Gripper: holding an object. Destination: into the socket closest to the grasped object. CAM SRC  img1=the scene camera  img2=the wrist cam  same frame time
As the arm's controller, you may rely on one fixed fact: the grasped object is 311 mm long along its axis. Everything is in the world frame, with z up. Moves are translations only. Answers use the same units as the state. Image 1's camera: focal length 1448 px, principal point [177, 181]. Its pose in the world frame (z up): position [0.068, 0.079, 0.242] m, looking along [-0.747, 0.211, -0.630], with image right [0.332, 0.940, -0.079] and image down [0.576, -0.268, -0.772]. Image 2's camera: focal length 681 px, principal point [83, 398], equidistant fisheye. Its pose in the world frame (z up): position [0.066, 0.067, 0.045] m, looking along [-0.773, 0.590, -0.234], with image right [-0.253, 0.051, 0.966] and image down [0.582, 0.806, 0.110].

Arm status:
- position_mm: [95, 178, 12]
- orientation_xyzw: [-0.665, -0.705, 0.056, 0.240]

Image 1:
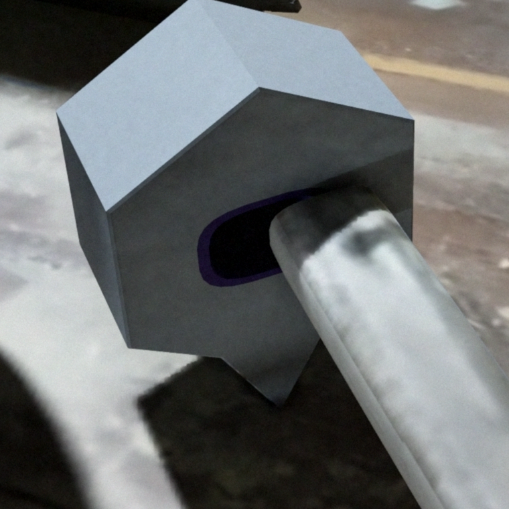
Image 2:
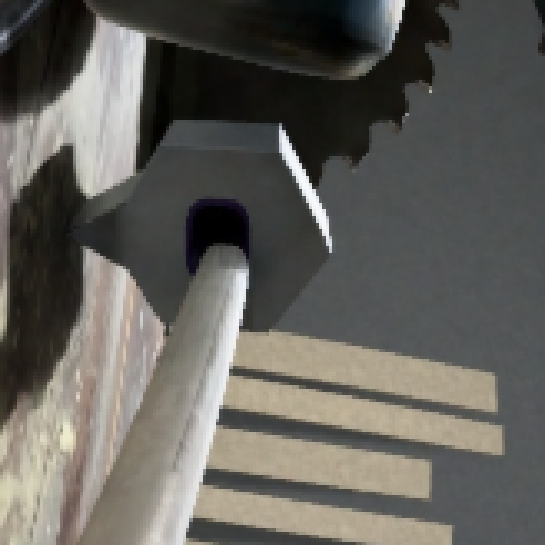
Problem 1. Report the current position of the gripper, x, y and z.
[95, 178, 12]
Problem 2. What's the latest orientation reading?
[-0.665, -0.705, 0.056, 0.240]
